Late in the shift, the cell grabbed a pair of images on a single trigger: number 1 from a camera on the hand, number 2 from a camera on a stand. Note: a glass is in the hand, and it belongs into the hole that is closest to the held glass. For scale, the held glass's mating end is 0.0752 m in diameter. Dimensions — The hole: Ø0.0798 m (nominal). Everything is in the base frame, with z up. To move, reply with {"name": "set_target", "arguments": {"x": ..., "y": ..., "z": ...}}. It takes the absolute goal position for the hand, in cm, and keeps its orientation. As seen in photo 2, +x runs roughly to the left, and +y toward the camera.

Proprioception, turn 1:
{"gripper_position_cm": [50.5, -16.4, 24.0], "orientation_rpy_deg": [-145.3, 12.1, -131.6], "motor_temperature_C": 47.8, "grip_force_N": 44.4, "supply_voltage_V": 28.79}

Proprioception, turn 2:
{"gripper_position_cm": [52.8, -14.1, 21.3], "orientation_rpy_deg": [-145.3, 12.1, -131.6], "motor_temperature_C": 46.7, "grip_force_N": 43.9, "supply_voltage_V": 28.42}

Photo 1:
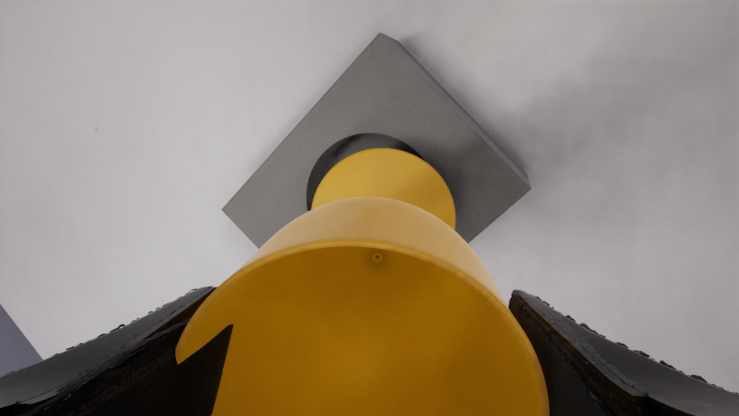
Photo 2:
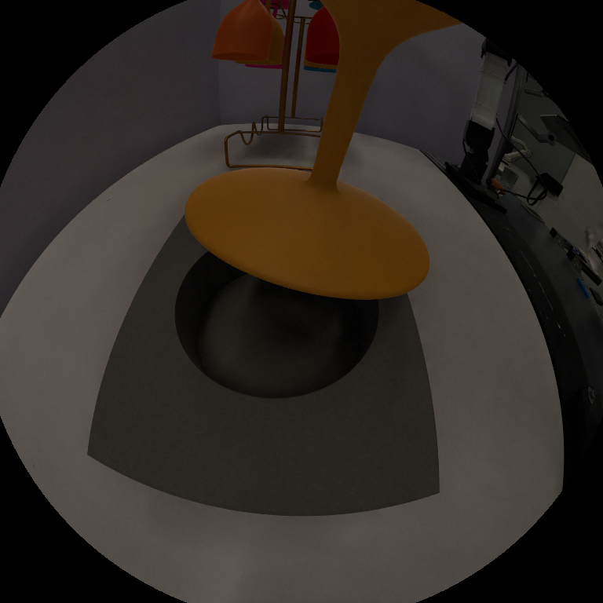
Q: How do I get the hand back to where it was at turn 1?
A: {"name": "set_target", "arguments": {"x": 50.5, "y": -16.4, "z": 24.0}}
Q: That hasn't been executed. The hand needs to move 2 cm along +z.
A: {"name": "set_target", "arguments": {"x": 52.8, "y": -14.1, "z": 23.3}}
